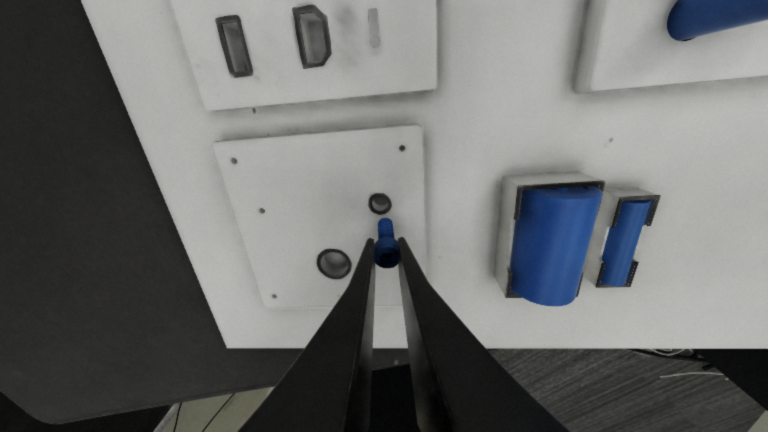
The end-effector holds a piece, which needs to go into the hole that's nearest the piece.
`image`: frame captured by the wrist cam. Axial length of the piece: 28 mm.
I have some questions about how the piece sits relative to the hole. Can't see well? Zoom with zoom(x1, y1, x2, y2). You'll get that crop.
zoom(340, 170, 440, 270)
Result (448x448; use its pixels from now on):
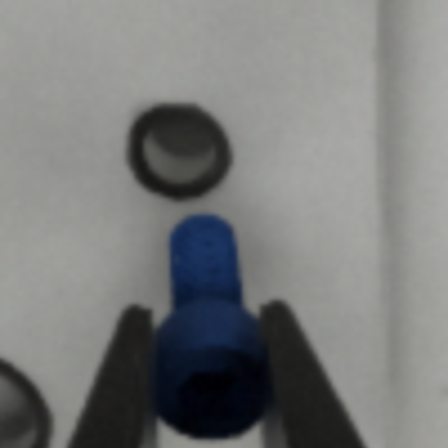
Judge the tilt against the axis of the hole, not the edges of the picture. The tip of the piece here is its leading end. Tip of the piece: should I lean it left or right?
Right.
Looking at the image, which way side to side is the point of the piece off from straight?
Left
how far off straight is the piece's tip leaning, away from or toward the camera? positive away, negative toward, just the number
-8°
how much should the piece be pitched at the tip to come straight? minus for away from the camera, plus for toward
-8°
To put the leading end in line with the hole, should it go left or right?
Left
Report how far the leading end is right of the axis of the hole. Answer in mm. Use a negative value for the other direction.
5.1
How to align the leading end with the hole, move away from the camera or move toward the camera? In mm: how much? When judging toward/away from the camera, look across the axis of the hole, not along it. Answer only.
Toward, 8.7 mm
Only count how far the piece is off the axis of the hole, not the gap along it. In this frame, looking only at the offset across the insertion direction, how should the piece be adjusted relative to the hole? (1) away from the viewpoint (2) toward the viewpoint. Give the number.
2
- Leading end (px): (202, 239)
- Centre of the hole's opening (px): (178, 152)
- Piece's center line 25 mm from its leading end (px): (206, 370)
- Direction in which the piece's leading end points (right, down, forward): [-0.01, -0.52, 0.85]
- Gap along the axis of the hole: 4.7 mm
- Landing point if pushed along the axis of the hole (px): (205, 224)
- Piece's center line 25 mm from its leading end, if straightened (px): (185, 338)
